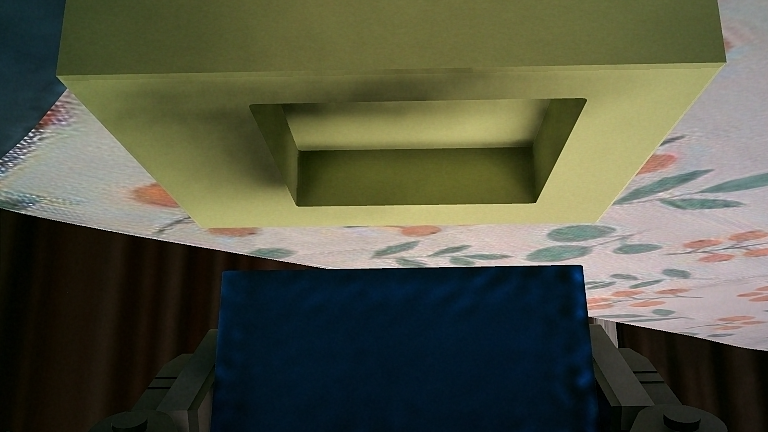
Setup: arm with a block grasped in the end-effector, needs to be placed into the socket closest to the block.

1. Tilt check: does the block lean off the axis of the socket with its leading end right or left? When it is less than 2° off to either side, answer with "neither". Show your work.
Leading end at (403, 315)
20 mm back along its center line: (405, 411)
If it were straight, that would be at (404, 412)
The difference has a component of 0.6 px right
At about 4.92 px/mm, that's 0.6 / 4.92 = 0.1 mm
Its tail end leans asin(0.1 / 20) = 0° that way
Answer: neither
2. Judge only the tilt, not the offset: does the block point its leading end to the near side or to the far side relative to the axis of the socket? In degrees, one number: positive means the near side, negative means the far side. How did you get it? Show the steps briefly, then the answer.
If it were straight, the block would be seen about 80° from end-on
It's seen about 75° from end-on
Its tail end leans 80 - 75 = 5° to the near side, so its leading end points to the far side
Answer: -5
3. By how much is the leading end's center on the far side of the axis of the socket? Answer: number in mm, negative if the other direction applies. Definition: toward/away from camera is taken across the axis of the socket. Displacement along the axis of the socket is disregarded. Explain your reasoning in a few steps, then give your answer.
Leading end at (403, 315), socket at (416, 162)
Gap along the axis ≈ 35.8 mm
Pushed straight in, it lands at (402, 157)
Its miss has a component of 4.8 px to the near side
Scale that way ≈ 1.59 px/mm
Offset = 4.8 / 1.59 = 3.0 mm
Answer: -3.0
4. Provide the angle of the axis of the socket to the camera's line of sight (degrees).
69
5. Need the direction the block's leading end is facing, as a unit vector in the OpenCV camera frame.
[-0.01, -0.92, 0.38]
